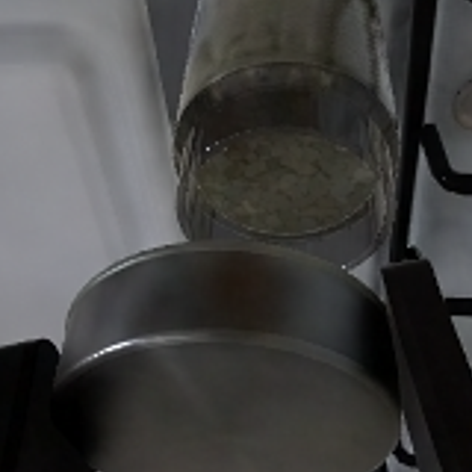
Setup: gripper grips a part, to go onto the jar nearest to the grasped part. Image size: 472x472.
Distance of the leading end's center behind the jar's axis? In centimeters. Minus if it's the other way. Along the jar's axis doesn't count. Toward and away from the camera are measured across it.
-0.51
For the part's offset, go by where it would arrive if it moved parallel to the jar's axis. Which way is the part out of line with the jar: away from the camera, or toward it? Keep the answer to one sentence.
It is out of line toward the camera.
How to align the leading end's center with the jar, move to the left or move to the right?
right
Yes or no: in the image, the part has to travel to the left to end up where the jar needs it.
No
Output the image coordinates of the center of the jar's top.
(285, 215)
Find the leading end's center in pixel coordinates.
(233, 347)
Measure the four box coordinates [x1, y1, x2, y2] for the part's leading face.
[67, 235, 397, 425]
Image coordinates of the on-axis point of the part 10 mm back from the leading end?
(228, 411)
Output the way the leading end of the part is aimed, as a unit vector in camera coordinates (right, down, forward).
[0.02, -0.76, 0.65]
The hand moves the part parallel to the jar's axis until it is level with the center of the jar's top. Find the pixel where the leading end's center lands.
(244, 191)
